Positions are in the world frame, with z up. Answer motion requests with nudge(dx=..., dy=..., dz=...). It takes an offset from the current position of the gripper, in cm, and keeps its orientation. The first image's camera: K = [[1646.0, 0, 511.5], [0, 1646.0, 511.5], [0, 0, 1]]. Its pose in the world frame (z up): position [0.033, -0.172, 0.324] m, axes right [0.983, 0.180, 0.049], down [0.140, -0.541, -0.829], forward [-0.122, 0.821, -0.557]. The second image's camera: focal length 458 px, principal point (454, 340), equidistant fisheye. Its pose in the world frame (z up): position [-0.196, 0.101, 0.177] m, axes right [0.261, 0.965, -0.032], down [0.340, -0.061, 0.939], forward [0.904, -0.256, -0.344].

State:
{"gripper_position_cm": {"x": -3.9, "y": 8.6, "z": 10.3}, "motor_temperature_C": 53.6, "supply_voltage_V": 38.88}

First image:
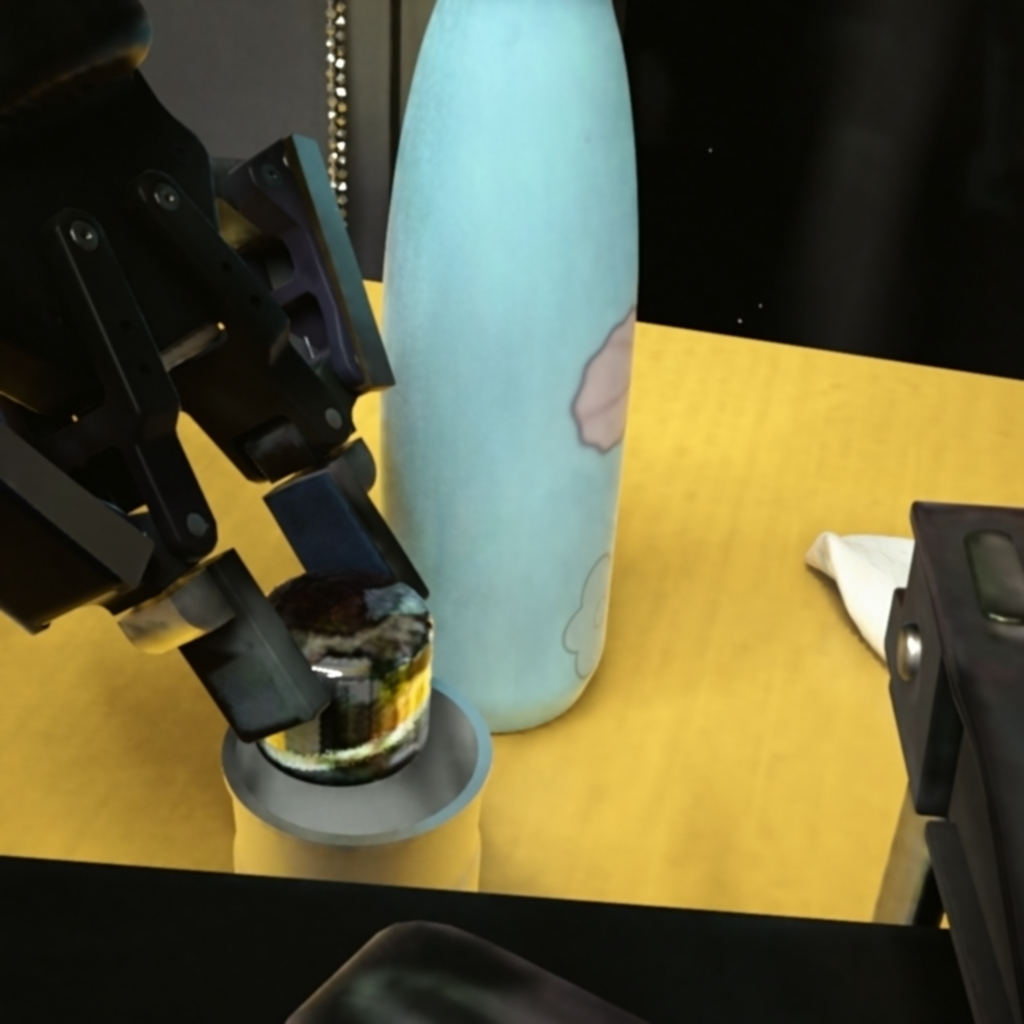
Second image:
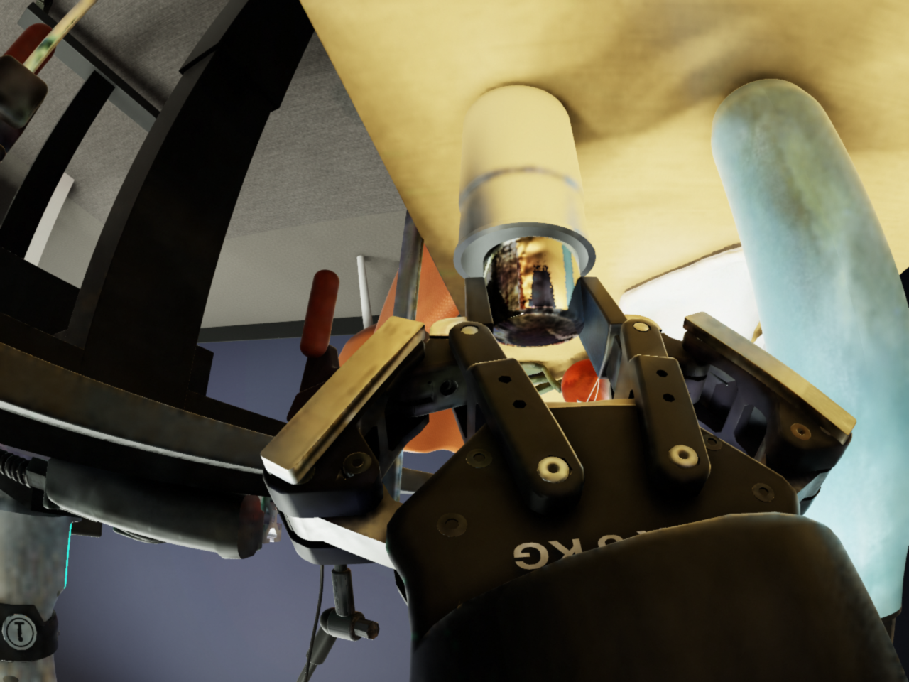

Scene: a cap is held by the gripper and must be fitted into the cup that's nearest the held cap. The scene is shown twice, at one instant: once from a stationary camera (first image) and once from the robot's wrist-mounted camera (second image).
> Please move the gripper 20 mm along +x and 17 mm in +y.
nudge(dx=2.0, dy=1.7, dz=0.0)
